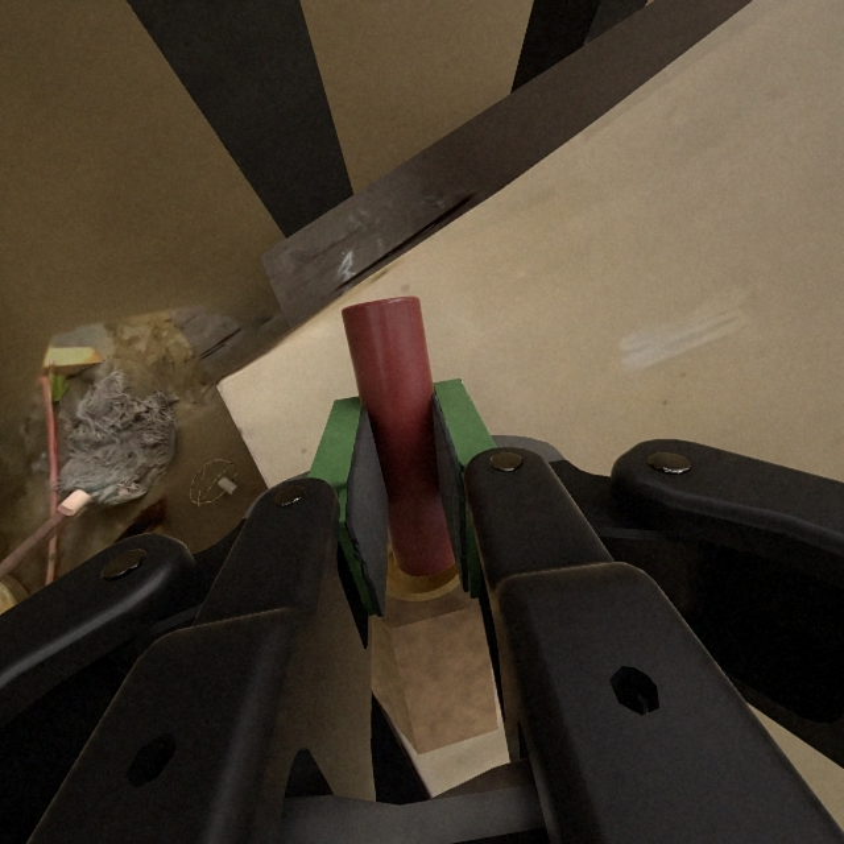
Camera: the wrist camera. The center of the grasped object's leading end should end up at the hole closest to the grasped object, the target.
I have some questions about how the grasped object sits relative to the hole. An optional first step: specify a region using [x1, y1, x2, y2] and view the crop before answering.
[260, 350, 660, 750]
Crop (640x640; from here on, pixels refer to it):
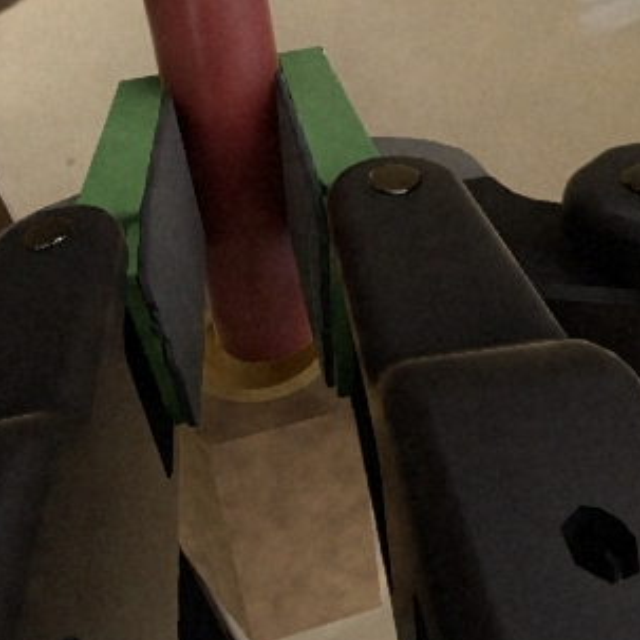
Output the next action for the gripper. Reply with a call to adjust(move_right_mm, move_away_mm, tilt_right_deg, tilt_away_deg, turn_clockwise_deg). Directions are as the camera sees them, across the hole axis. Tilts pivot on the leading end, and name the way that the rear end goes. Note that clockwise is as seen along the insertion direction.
adjust(-1.6, 0.3, 0, -3, 0)
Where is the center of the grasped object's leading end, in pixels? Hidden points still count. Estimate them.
[267, 329]
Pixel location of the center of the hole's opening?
[260, 339]
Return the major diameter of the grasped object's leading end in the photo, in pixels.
105 px
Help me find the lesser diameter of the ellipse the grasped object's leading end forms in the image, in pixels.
65 px
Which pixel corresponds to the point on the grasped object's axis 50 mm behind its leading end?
[213, 38]
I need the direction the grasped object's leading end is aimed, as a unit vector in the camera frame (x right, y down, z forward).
[0.16, 0.95, 0.27]
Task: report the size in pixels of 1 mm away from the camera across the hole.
4.0
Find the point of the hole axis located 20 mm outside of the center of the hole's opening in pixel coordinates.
[241, 238]
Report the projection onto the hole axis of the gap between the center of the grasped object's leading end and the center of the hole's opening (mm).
2.0 mm
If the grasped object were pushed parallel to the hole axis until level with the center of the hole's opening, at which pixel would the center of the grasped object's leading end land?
[269, 338]
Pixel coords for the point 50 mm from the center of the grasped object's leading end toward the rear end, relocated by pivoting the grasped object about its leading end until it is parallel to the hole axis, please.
[217, 41]
